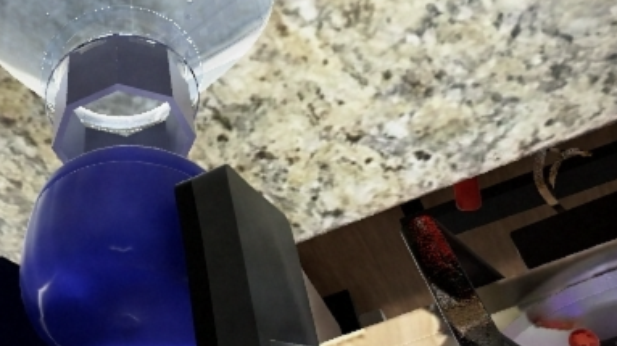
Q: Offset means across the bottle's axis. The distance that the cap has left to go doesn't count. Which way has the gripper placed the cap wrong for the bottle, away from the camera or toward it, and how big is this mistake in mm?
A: Toward the camera, 4.7 mm.
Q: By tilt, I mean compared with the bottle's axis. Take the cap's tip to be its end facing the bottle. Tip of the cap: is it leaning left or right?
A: Right.
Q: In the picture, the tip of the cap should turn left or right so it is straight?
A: left
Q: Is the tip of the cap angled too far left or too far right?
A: Too far right
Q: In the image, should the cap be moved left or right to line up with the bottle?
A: Left
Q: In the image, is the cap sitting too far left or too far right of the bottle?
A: Right
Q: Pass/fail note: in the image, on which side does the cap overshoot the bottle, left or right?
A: Right
